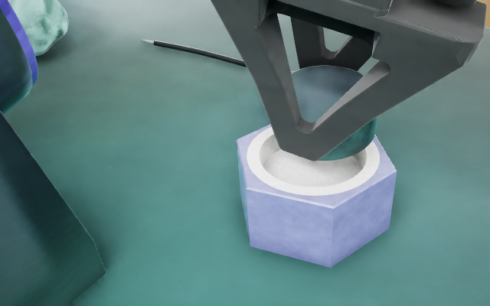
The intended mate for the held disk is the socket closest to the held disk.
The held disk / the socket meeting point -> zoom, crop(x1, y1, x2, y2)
crop(230, 10, 430, 210)
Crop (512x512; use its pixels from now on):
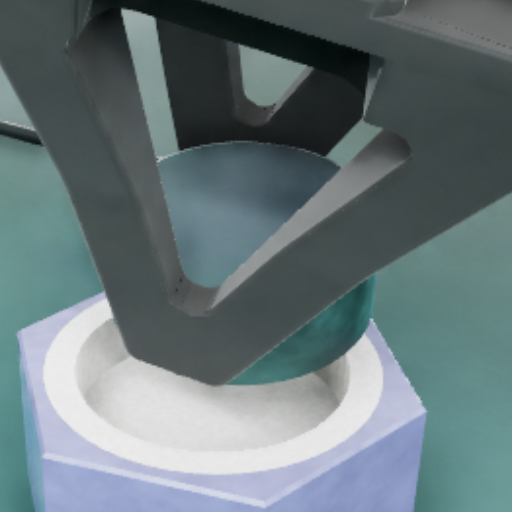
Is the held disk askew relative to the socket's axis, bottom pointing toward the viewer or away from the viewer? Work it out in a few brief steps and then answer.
If it were straight, the held disk would be seen about 58° from end-on
It's seen about 51° from end-on
Its top leans 58 - 51 = 7° toward the viewer, so its bottom points away from the viewer
Answer: Away
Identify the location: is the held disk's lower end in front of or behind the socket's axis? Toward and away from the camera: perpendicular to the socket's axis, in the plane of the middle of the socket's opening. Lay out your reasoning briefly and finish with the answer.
Bottom at (240, 298), socket at (210, 366)
Gap along the axis ≈ 5.5 mm
Pushed straight in, it lands at (239, 329)
Its miss has a component of 38.2 px away from the viewer
Scale that way ≈ 3.84 px/mm
Offset = 38.2 / 3.84 = 9.9 mm
Answer: Behind
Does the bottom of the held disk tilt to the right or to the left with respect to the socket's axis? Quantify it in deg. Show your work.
Bottom at (240, 298)
10 mm back along its center line: (240, 244)
If it were straight, that would be at (242, 239)
The difference has a component of 1.5 px to the left
At about 7.04 px/mm, that's 1.5 / 7.04 = 0.2 mm
Its top leans asin(0.2 / 10) = 1° that way, so its bottom points to the right
Answer: Right, 1 degree
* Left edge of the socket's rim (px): (75, 362)
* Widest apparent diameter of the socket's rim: 275 px
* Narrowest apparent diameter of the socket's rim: 158 px
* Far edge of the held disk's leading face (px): (241, 220)
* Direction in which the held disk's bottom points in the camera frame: [0.09, 0.74, 0.67]
